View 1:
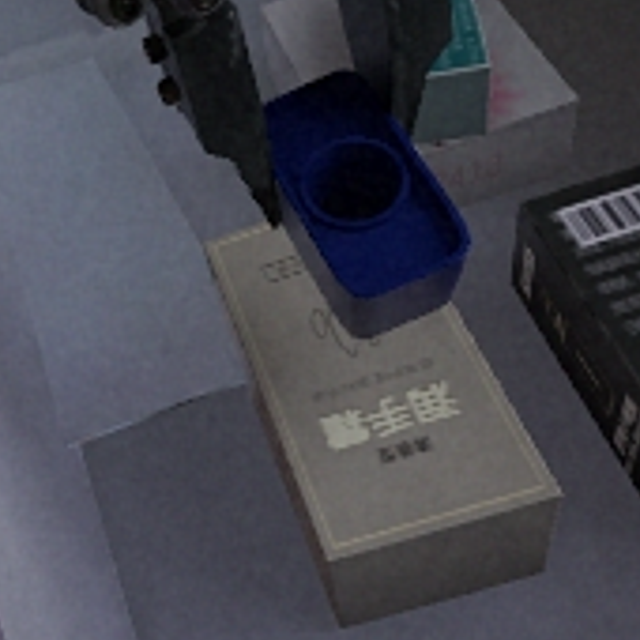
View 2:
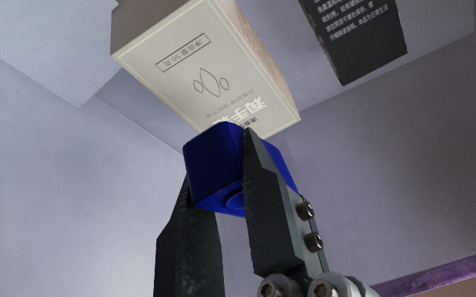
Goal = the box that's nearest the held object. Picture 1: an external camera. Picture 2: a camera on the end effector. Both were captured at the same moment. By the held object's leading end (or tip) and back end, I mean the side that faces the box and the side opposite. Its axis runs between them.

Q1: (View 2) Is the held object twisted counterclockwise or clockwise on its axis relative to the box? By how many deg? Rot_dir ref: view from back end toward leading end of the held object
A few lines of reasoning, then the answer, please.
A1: Across its leading end, its midline runs from (212, 160) to (256, 133)
Matched to the box, that would run from (210, 159) to (258, 134)
So it's rolled about 7° counterclockwise
Answer: counterclockwise, 7°

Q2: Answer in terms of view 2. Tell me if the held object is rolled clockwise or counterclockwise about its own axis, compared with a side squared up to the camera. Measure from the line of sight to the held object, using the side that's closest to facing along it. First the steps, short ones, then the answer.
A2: Across its leading end, its midline runs from (212, 160) to (256, 133)
Square to the camera, that would run from (207, 156) to (260, 138)
So it's rolled about 26° counterclockwise
Answer: counterclockwise

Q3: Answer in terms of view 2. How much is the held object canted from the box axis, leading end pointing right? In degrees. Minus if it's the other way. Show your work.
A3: Leading end at (234, 147)
10 mm back along its center line: (240, 168)
If it were straight, that would be at (238, 166)
The difference has a component of 1.9 px right
At about 2.5 px/mm, that's 1.9 / 2.5 = 0.8 mm
Its back end leans asin(0.8 / 10) = 5° that way, so its leading end points left
Answer: -5

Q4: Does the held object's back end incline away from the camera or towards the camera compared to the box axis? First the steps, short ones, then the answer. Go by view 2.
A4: If it were straight, the held object would be seen about 51° from end-on
It's seen about 62° from end-on
Its back end leans 62 - 51 = 11° away from the camera, so its leading end points towards the camera
Answer: away

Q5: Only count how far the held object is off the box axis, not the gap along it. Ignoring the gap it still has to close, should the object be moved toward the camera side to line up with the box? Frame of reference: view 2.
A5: No

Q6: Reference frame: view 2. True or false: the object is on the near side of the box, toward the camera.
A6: True
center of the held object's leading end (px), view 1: (351, 236)
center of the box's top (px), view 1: (357, 349)
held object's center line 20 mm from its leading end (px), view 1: (353, 189)
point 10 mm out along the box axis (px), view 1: (355, 326)
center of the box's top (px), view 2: (220, 93)
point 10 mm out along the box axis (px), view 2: (223, 107)
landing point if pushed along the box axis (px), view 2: (219, 86)
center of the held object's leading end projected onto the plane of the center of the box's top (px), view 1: (360, 334)

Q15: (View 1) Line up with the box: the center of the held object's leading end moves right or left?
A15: left

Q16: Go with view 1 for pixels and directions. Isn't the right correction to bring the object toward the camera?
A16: Yes

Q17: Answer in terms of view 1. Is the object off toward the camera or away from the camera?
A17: away from the camera
